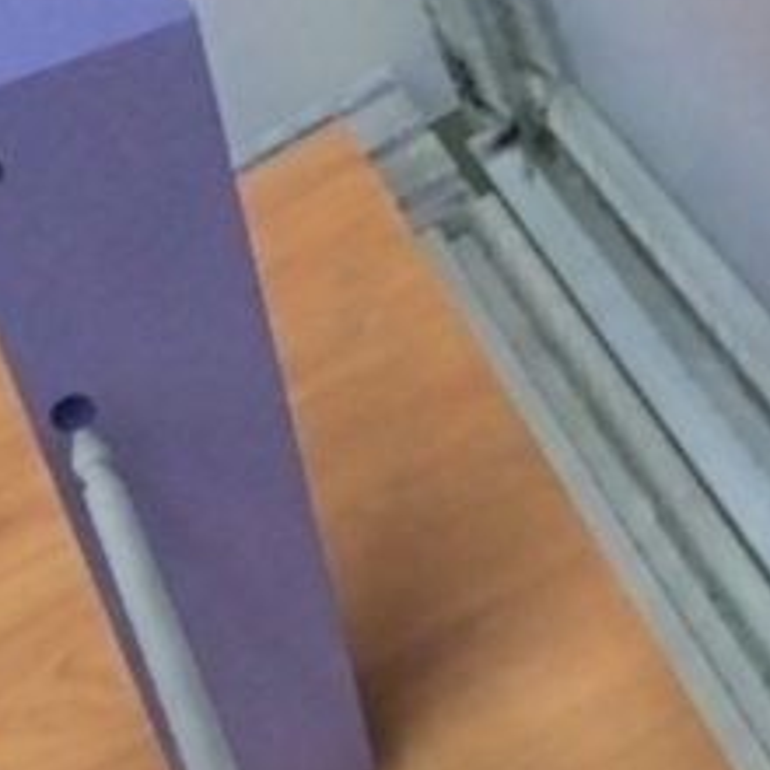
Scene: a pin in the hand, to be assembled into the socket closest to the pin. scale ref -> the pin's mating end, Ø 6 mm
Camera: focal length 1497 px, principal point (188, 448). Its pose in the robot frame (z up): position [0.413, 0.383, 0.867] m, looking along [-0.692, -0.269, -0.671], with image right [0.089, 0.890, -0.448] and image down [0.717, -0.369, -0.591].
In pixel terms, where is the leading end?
(81, 432)
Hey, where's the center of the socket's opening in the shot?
(73, 413)
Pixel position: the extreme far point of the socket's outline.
(79, 430)
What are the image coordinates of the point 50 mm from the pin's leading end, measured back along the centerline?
(186, 705)
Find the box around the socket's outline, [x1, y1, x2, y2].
[49, 393, 96, 432]
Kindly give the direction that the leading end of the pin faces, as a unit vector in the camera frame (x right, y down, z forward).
[-0.32, -0.74, 0.59]
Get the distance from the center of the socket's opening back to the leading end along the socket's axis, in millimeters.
5 mm
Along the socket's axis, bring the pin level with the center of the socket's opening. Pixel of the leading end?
(74, 413)
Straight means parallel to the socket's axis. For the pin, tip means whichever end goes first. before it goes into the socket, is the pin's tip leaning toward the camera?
yes
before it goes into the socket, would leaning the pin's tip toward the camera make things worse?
yes
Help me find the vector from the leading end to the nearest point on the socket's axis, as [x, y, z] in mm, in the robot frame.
[0.0, -0.2, 0.2]
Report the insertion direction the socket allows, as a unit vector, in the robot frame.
[-0.97, -0.23, 0.00]
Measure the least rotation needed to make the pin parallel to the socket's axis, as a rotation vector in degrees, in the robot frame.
[2, -10, 3]
